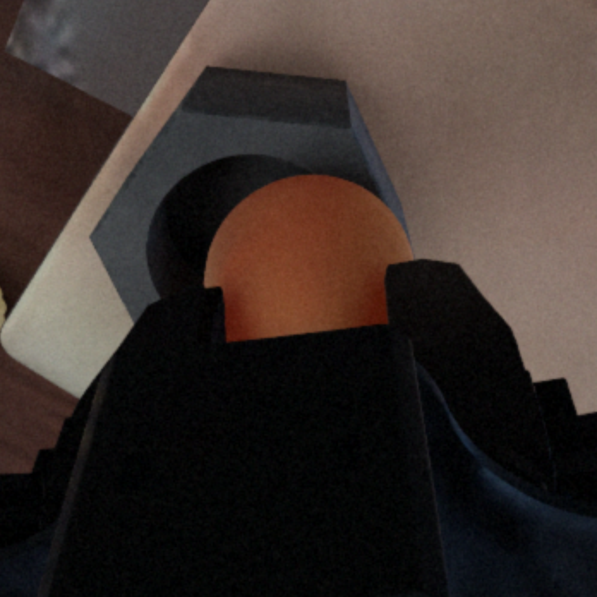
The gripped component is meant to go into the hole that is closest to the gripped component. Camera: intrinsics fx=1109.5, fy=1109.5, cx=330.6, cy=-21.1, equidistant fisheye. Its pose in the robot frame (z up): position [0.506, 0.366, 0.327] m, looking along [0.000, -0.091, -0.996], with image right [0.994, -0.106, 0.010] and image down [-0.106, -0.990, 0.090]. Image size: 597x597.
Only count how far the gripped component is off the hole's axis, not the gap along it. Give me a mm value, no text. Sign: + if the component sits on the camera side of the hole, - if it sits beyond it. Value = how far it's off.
-1.3
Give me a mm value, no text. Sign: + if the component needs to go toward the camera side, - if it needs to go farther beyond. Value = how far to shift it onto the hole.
1.3
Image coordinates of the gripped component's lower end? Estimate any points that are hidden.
[312, 273]
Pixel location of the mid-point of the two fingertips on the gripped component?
[309, 330]
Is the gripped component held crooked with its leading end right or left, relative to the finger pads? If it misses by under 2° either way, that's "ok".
ok
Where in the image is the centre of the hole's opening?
[252, 257]
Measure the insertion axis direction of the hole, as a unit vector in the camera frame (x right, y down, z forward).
[-0.01, -0.09, 1.00]
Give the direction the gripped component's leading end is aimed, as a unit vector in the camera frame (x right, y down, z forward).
[-0.01, -0.09, 1.00]
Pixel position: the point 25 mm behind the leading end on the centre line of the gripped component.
[312, 329]
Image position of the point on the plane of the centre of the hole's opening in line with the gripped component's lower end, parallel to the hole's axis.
[312, 270]
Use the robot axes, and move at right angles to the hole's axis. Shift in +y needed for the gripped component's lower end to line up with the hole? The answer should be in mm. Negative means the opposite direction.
3.5
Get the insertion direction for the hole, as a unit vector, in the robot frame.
[0.00, 0.00, -1.00]
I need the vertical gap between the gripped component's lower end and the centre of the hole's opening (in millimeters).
1.5 mm
